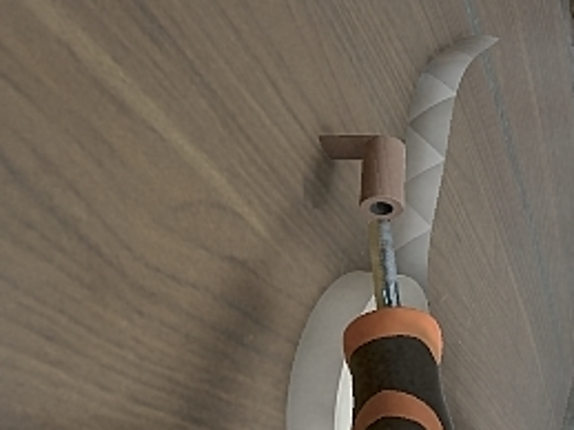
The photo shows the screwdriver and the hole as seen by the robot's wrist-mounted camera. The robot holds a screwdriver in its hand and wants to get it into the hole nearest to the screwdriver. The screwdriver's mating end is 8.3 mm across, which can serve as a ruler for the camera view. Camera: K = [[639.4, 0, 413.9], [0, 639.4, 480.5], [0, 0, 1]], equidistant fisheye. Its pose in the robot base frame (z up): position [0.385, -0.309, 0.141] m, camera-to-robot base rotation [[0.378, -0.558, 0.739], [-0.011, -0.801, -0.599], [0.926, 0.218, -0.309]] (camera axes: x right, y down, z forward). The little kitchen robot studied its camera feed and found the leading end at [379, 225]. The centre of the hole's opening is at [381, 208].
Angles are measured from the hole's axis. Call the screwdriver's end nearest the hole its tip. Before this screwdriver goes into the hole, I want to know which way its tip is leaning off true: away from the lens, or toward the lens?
Away from the lens
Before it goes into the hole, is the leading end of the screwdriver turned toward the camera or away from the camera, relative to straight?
away
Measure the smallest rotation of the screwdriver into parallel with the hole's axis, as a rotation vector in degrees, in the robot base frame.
[8, -5, 9]
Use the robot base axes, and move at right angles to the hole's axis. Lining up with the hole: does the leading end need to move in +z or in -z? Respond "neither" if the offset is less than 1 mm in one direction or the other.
-z
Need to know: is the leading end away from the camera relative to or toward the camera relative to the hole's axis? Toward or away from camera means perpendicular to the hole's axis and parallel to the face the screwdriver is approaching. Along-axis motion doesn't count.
toward
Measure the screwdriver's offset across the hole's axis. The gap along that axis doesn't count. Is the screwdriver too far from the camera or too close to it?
Too close to the camera, by 6.5 mm.
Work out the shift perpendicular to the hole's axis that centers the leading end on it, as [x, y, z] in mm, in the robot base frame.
[4.2, -4.7, -1.7]
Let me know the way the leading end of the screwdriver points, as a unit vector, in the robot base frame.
[0.74, 0.54, -0.41]
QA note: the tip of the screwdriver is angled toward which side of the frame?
Left
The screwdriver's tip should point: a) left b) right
b
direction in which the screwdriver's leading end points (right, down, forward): [-0.11, -0.93, 0.35]
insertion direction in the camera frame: [0.01, -0.99, 0.16]
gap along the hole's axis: 12.2 mm
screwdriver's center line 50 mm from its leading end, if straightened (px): [375, 349]
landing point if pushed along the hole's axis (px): [380, 199]
